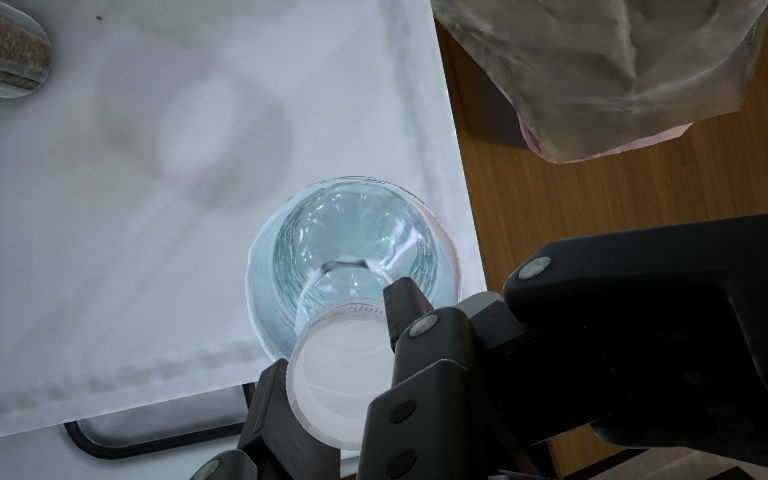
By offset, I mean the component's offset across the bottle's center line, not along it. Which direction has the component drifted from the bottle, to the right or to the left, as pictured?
It has drifted to the right.
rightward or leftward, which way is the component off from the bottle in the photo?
rightward
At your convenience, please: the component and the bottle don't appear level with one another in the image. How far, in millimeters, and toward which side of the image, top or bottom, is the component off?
Toward the bottom, 7.9 mm
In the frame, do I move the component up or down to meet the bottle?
up
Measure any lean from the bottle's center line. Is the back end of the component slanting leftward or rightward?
It slants leftward.
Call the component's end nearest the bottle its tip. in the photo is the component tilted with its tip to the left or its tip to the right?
right
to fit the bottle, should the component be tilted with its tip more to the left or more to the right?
left
